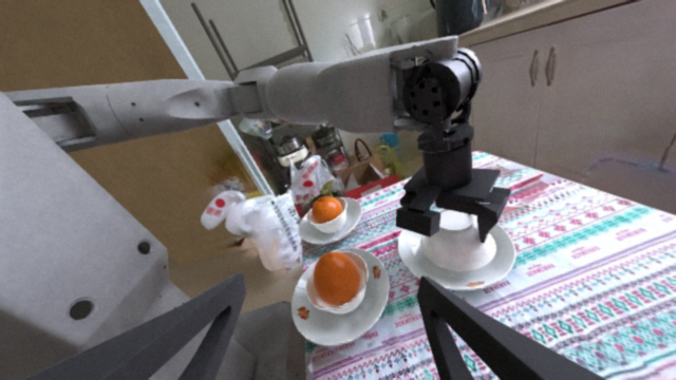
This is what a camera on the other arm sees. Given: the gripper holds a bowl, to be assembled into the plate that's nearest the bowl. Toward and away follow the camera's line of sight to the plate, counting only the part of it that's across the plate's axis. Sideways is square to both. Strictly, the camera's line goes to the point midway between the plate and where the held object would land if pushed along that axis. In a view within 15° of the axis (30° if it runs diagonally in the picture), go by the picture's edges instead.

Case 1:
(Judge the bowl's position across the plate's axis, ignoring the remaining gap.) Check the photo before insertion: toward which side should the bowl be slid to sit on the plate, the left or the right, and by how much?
The left, 9.2 mm

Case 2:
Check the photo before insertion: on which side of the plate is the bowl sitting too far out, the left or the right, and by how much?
The right, 9.2 mm

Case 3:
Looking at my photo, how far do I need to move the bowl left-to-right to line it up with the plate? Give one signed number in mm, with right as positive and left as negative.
-9.2 mm
